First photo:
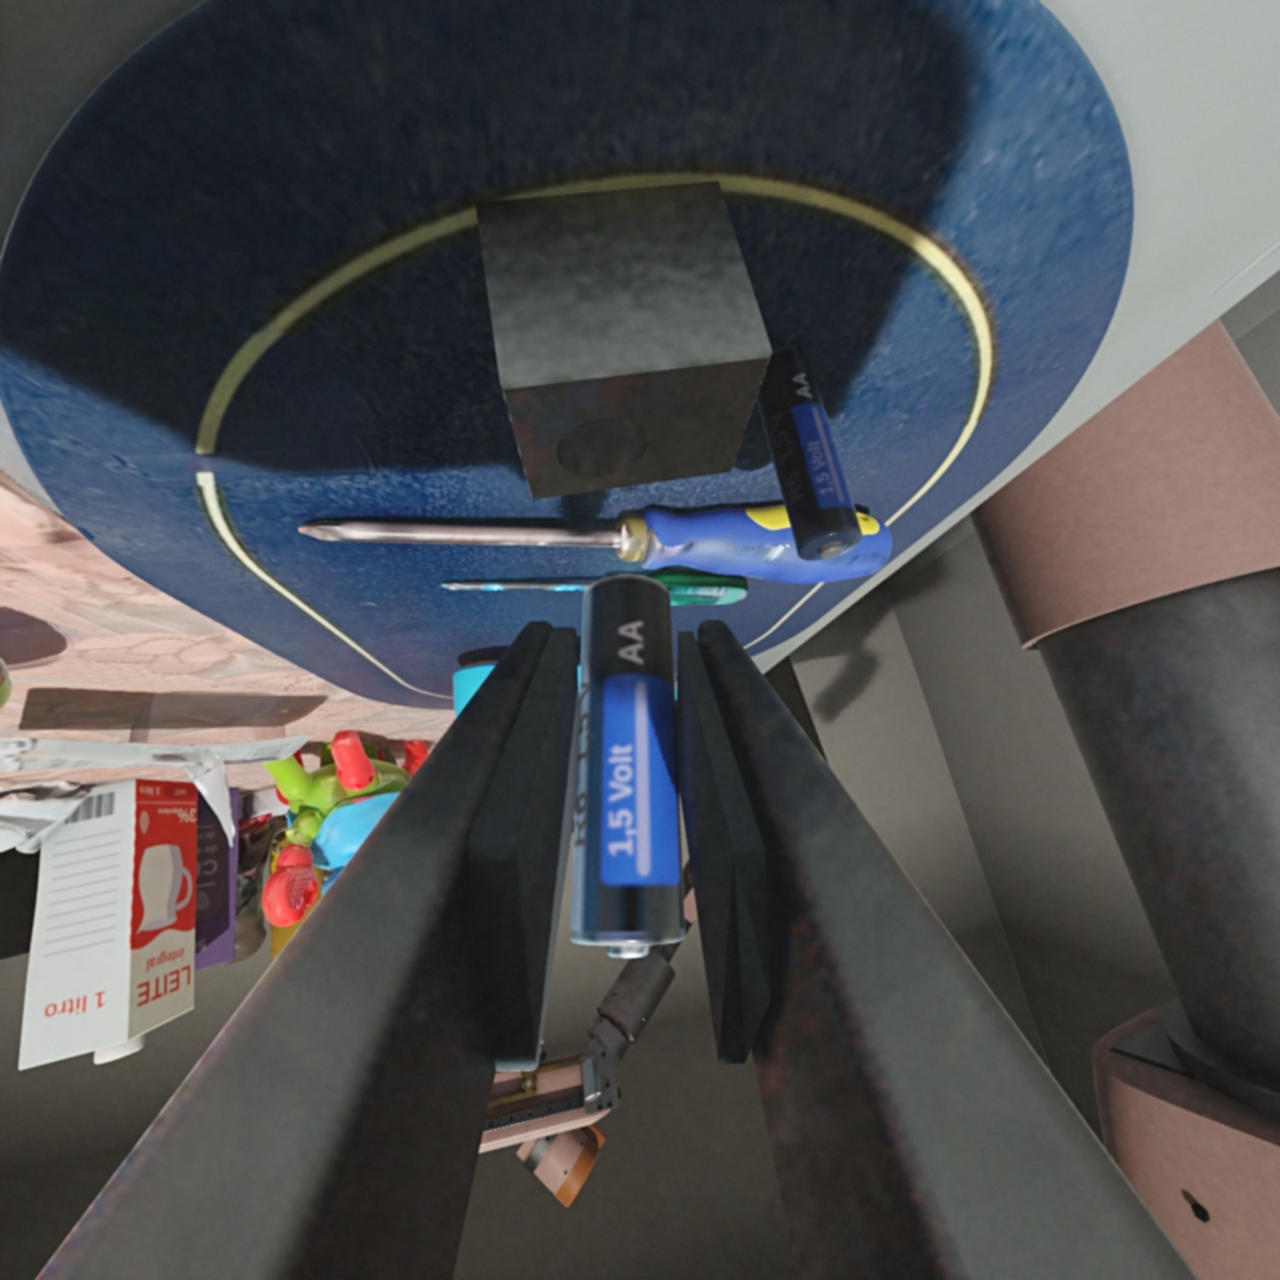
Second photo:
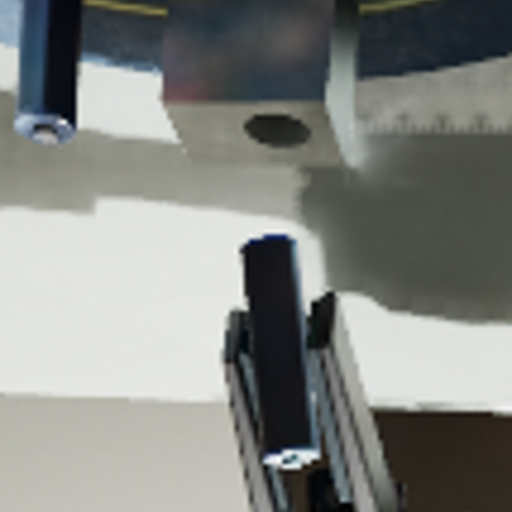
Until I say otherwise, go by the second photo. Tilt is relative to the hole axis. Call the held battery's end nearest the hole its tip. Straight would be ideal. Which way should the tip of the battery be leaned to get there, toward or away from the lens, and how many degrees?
Away from the lens, 6°
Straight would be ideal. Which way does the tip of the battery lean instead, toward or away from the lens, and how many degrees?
Toward the lens, 6°
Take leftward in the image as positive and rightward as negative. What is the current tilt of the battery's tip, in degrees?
12°
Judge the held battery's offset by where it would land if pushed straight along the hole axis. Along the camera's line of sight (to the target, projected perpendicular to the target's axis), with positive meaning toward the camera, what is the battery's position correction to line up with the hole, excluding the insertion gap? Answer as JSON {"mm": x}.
{"mm": -1.6}
